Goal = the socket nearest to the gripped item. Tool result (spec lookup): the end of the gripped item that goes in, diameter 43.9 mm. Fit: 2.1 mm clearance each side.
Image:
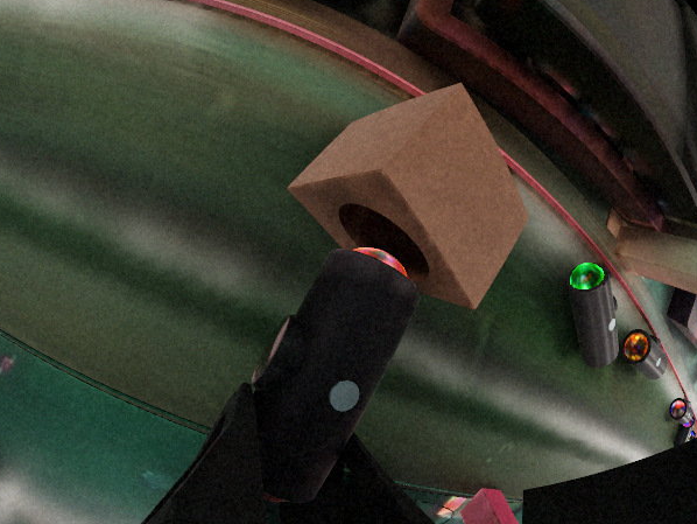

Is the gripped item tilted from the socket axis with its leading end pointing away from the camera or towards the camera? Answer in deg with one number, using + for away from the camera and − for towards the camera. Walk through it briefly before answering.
If it were straight, the gripped item would be seen about 70° from end-on
It's seen about 69° from end-on
Its back end leans 70 - 69 = 1° towards the camera, so its leading end points away from the camera
Answer: +1
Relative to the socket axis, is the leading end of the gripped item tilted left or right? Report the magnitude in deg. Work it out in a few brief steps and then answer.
Leading end at (384, 255)
50 mm back along its center line: (332, 358)
If it were straight, that would be at (312, 344)
The difference has a component of 24.1 px right
At about 2.41 px/mm, that's 24.1 / 2.41 = 10.0 mm
Its back end leans asin(10.0 / 50) = 12° that way, so its leading end points left
Answer: Left, 12°
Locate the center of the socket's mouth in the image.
(382, 244)
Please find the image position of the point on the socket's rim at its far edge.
(371, 258)
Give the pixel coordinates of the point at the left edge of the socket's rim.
(338, 210)
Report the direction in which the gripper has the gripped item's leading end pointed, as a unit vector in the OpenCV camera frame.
[0.47, -0.88, 0.10]
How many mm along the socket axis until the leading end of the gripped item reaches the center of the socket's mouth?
2.2 mm
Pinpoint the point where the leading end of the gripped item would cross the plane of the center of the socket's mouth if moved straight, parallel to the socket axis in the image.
(387, 251)
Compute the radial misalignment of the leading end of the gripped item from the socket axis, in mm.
4.9 mm
